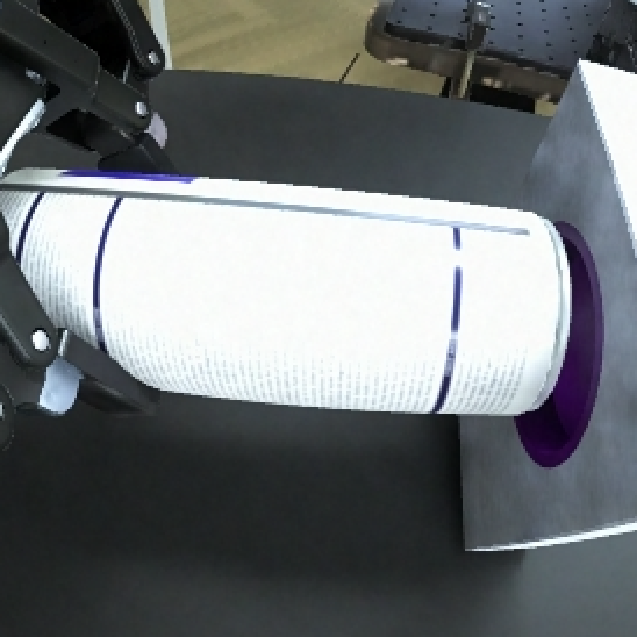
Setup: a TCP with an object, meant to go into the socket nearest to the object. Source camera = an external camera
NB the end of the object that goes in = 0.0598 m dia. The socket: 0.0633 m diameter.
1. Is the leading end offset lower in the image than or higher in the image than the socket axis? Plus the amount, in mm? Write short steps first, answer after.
Leading end at (530, 314), socket at (545, 344)
Gap along the axis ≈ 3.3 mm
Pushed straight in, it lands at (540, 314)
Its miss has a component of 29.3 px up in the image
Scale that way ≈ 3.39 px/mm
Offset = 29.3 / 3.39 = 8.6 mm
Answer: higher, 8.6 mm
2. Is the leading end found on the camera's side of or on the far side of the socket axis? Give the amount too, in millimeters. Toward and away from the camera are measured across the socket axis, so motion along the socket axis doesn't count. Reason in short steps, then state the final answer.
Leading end at (530, 314), socket at (545, 344)
Gap along the axis ≈ 3.3 mm
Pushed straight in, it lands at (540, 314)
Its miss has a component of 6.7 px away from the camera
Scale that way ≈ 1.22 px/mm
Offset = 6.7 / 1.22 = 5.5 mm
Answer: far side, 5.5 mm
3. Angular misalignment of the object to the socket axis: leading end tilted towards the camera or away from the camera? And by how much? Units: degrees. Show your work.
If it were straight, the object would be seen about 70° from end-on
It's seen about 69° from end-on
Its rear end leans 70 - 69 = 1° towards the camera, so its leading end points away from the camera
Answer: away, 1°
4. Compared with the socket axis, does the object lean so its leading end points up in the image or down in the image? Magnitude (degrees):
0°
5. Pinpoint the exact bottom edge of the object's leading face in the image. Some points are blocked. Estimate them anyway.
(524, 409)
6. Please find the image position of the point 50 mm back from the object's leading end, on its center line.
(360, 301)
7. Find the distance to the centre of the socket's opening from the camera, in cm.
14.6 cm
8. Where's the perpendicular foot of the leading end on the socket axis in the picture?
(535, 343)
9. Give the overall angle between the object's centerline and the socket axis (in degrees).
1°
